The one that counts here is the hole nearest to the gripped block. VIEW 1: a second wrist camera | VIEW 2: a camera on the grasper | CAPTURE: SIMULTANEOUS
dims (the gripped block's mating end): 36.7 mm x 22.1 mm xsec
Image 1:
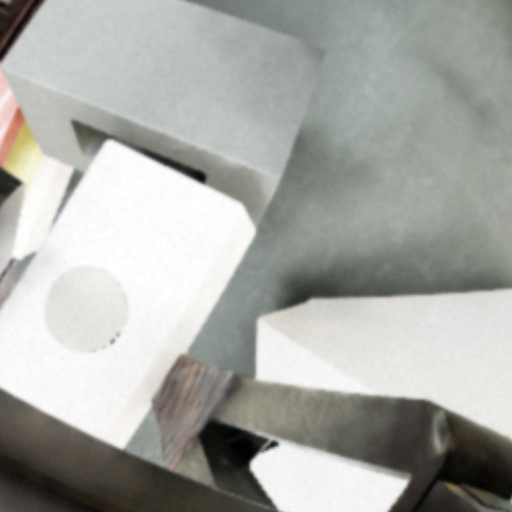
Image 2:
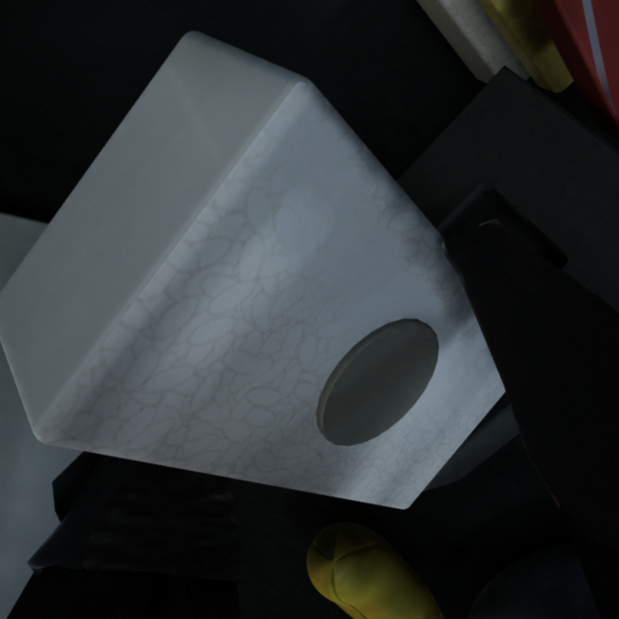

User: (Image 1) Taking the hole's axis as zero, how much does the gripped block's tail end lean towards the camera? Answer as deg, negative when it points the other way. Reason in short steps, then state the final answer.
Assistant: If it were straight, the gripped block would be seen about 70° from end-on
It's seen about 81° from end-on
Its tail end leans 81 - 70 = 11° farther from the camera, so its leading end points closer to the camera
So: -11
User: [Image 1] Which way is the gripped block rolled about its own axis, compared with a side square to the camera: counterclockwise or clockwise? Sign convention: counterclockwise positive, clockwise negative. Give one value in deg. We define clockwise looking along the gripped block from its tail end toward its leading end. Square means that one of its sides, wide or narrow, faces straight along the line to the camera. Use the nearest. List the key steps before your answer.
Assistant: Across its leading end, its midline runs from x=122, y=152 to x=252, y=217
Square to the camera, that would run from x=117, y=144 to x=251, y=222
So it's rolled about 22° counterclockwise
So: 22
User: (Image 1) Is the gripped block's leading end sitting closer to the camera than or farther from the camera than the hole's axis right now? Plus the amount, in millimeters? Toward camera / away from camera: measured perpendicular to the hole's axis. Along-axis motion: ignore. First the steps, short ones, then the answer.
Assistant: Image 1: leading end at x=184, y=183, hole at x=138, y=163
Image 2: leading end at x=429, y=395, hole at x=451, y=287
Let g be the gap along the axis, d the offset away from image 1's camera, and s the offset to the right in image 1
s ≈ 12.4 mm
In image 1 it looks -0.8 mm out along the axis: 0.94 g + 0.34 d - 0.02 s = -0.8
In image 2 it looks -6.2 mm out along the axis: 0.38 g + 0.81 d + 0.45 s = -6.2
Solving: g = 5.6 mm, d = -17.2 mm
So: Closer, 17.2 mm
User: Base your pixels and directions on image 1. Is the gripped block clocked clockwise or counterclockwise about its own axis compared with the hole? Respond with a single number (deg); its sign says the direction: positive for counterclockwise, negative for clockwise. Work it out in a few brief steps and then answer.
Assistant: Across its leading end, its midline runs from x=122, y=152 to x=252, y=217
Matched to the hole, that would run from x=118, y=147 to x=253, y=221
So it's rolled about 13° counterclockwise
So: 13
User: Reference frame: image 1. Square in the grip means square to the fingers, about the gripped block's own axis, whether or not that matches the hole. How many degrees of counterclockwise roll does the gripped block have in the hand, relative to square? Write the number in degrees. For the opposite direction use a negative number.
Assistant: 34
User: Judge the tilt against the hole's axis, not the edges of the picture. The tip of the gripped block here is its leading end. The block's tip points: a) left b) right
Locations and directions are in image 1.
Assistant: b
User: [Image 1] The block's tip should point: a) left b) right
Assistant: a
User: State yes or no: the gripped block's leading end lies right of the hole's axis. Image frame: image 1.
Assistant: Yes
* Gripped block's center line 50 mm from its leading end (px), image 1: x=72, y=366
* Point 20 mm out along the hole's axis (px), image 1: x=104, y=229
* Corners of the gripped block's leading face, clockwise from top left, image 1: x=106, y=135, x=245, y=203, x=258, y=229, x=137, y=168
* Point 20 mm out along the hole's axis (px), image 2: x=410, y=266
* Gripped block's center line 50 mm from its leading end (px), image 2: x=261, y=296
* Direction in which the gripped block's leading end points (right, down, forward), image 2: [0.56, 0.35, 0.75]
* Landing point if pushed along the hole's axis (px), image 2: x=440, y=395
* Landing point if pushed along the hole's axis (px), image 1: x=194, y=163
